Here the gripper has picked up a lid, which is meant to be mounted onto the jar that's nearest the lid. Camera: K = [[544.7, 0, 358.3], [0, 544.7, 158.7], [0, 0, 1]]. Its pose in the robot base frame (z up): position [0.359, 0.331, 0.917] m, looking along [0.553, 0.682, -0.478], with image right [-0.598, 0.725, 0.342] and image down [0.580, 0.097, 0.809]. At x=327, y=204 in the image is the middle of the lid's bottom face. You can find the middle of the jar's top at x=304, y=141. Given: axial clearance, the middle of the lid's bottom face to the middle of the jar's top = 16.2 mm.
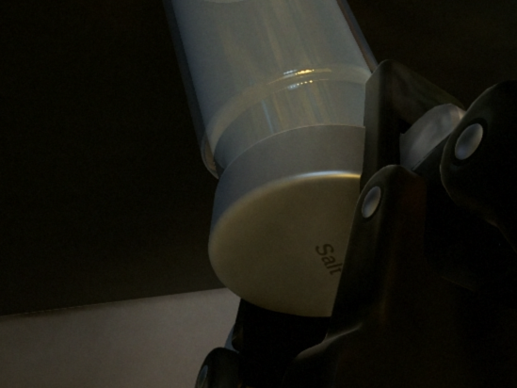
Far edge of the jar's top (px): x=320, y=183
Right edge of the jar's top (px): x=394, y=109
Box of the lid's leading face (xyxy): [214, 121, 435, 268]
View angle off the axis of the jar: 57.6°
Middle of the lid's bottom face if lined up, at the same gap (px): x=328, y=205
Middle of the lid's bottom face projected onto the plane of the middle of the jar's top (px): x=303, y=141
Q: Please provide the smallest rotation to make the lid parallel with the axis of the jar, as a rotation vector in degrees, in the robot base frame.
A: [-21, 3, 0]
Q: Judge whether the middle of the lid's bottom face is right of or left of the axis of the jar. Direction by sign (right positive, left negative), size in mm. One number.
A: -0.2
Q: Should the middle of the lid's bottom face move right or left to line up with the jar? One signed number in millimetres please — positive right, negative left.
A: 0.2
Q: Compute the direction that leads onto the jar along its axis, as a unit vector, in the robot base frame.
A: [0.00, 0.00, -1.00]
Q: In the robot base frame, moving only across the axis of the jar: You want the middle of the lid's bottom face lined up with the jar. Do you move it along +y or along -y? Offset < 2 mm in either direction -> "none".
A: none
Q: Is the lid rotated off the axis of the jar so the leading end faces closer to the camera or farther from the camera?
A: Farther
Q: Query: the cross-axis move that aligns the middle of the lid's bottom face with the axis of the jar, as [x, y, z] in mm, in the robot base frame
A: [0.1, 0.3, 0.0]
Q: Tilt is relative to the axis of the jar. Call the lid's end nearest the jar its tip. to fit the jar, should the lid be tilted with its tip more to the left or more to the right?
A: left
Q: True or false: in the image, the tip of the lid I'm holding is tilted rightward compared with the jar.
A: True
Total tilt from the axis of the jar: 20.7°
